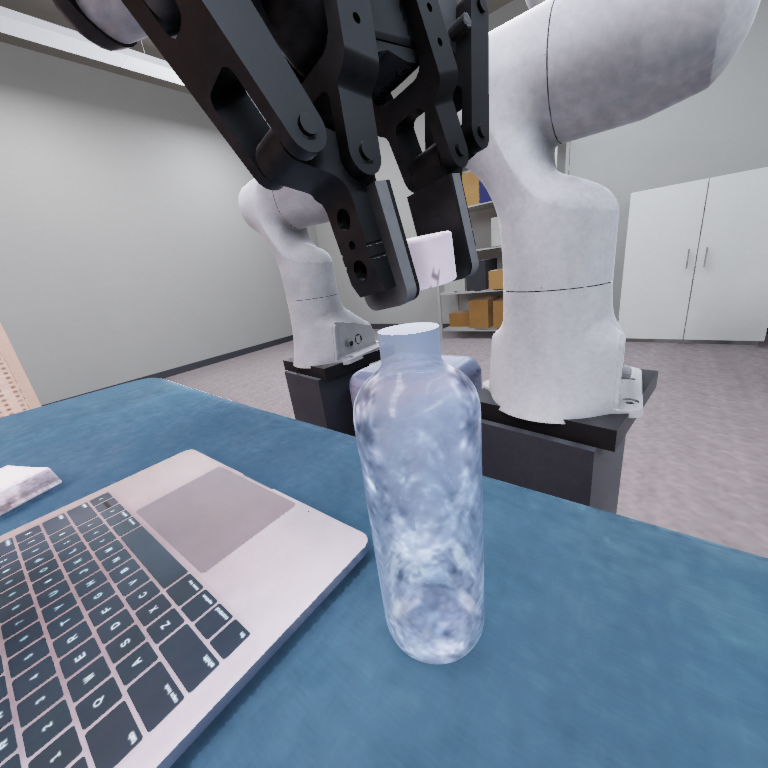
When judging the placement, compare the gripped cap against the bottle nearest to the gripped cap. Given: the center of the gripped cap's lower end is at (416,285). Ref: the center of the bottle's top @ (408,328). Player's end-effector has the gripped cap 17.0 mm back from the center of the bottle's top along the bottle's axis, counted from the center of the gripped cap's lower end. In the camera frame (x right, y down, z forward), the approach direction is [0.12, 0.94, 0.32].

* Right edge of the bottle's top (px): (439,324)
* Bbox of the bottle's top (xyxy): [377, 322, 439, 335]
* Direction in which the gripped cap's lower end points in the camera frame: [0.20, 0.90, 0.39]
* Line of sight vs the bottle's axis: 79.8 degrees
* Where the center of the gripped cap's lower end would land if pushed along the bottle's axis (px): (419,327)
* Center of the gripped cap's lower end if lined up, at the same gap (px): (404,286)
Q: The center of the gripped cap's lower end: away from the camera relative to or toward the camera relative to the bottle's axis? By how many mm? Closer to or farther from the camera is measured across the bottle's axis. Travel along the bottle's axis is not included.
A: Hard to tell from this view: somewhere between 5 mm toward and 5 mm away. A closer look or another angle would help.
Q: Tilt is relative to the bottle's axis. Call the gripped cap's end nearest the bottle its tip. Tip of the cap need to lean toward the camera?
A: Yes
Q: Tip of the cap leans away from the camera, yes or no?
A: Yes
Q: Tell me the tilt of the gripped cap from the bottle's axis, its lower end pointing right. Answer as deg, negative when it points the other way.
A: +4.1
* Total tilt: 6.2 degrees
